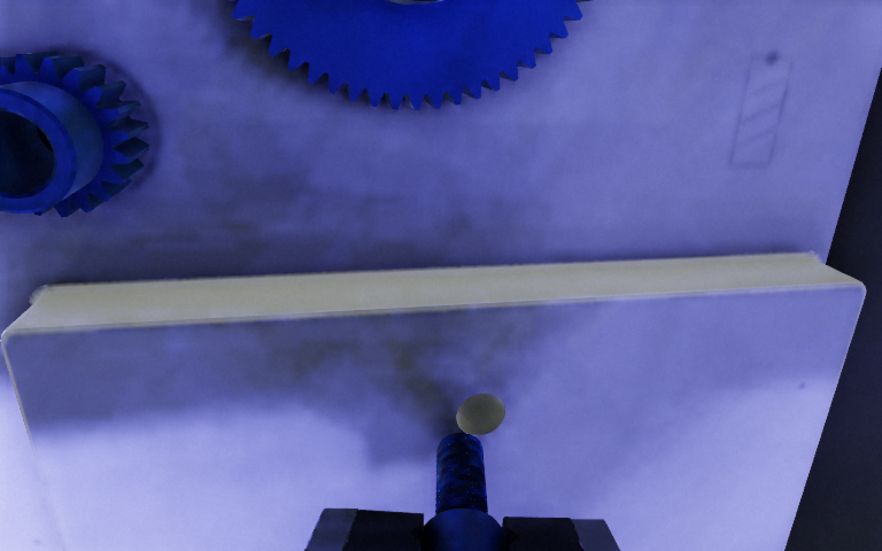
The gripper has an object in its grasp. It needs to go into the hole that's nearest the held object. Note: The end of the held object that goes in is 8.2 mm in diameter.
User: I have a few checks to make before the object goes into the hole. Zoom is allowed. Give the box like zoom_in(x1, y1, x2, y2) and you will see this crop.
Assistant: zoom_in(310, 311, 550, 551)
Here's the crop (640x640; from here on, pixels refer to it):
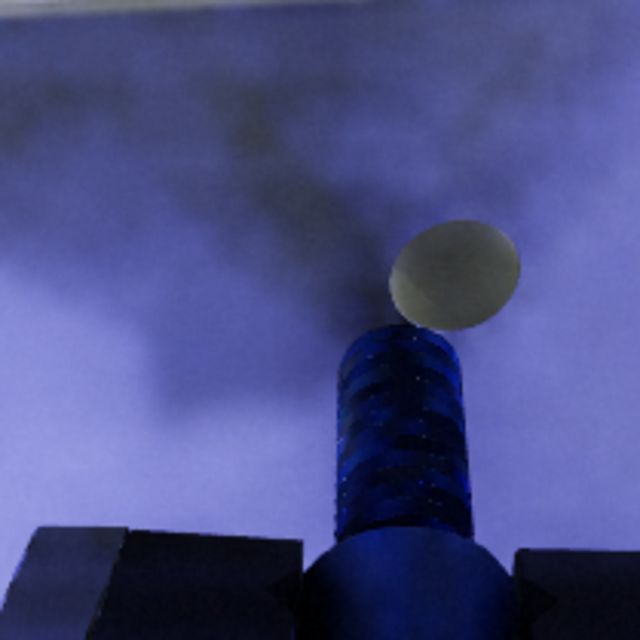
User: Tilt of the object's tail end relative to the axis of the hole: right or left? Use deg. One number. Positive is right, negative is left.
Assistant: -11
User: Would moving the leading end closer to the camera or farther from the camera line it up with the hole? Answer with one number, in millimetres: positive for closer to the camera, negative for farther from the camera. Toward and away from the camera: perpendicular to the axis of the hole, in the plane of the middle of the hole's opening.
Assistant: 2.7
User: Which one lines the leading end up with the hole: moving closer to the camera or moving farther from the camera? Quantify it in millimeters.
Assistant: Closer, 2.7 mm
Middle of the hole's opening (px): (455, 277)
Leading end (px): (399, 367)
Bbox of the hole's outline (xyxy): [391, 221, 519, 331]
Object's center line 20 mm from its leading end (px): (402, 608)
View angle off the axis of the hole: 38 degrees
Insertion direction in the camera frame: [-0.17, -0.38, 0.91]
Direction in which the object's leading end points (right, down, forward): [0.02, -0.40, 0.91]
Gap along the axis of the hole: 3.6 mm
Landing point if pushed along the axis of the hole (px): (389, 334)
